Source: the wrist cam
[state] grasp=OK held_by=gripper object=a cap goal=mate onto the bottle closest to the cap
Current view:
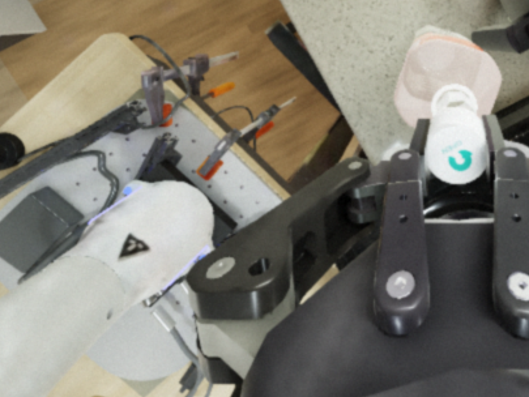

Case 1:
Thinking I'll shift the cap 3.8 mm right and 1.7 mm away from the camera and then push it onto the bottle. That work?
Not yet. Swing the cap's tail end 5° right and 3° away from the camera, pivoting on its leading end. Then make that move, and guide it straight on.
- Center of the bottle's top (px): (458,117)
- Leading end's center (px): (456,135)
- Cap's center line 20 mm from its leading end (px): (457,151)
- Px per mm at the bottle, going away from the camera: 1.5
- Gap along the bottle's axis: 29.0 mm
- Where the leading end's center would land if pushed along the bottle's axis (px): (451,116)
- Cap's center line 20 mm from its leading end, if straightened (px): (461,152)
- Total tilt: 6°
